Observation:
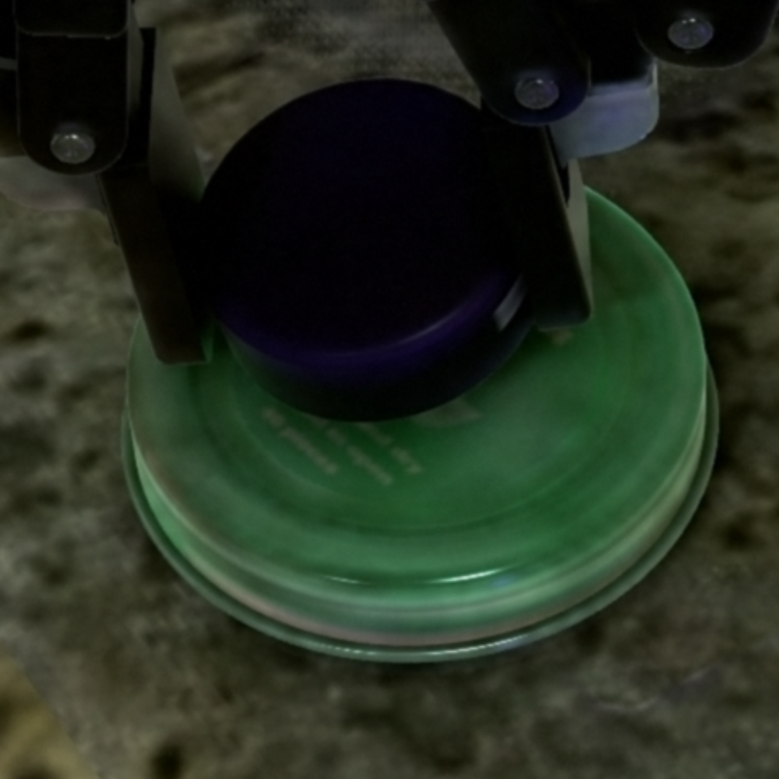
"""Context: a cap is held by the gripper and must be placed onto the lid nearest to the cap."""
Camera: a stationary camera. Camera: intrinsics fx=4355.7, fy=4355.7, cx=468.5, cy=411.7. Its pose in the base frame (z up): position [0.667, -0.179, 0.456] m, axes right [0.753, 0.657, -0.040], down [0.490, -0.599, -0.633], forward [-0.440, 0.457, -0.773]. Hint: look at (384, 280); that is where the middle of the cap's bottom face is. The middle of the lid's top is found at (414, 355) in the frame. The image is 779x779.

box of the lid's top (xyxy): [128, 144, 701, 584]
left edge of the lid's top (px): (125, 379)
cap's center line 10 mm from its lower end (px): (365, 234)
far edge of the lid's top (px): (397, 144)
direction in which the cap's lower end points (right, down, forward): [0.20, 0.50, 0.84]
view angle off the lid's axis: 40°
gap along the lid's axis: 7.6 mm
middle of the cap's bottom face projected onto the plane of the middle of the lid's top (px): (387, 321)
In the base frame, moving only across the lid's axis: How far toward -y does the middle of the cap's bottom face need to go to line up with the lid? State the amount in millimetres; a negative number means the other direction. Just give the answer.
2.0
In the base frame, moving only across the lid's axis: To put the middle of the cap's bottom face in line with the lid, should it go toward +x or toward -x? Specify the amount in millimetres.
+x, 6.1 mm
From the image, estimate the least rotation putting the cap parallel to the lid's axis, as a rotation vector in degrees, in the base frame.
[-12, 2, 0]
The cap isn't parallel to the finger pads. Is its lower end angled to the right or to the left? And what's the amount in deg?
right, 2°
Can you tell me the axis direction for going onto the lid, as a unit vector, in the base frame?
[0.00, 0.00, -1.00]
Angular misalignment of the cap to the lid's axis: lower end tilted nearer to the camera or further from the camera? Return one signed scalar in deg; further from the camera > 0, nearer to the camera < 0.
8
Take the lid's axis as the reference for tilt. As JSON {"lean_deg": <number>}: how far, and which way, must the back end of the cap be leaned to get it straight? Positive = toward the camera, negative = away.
{"lean_deg": -8}
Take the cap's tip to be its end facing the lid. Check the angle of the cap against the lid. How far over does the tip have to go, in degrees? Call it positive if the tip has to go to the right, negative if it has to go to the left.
-10°
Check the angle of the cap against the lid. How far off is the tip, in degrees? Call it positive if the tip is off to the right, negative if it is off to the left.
+10°
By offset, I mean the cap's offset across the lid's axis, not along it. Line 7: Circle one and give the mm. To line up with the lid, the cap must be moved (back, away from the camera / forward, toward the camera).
Forward, toward the camera, 5.7 mm
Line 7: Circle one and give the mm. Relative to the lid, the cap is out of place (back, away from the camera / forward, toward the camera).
Back, away from the camera, 5.7 mm
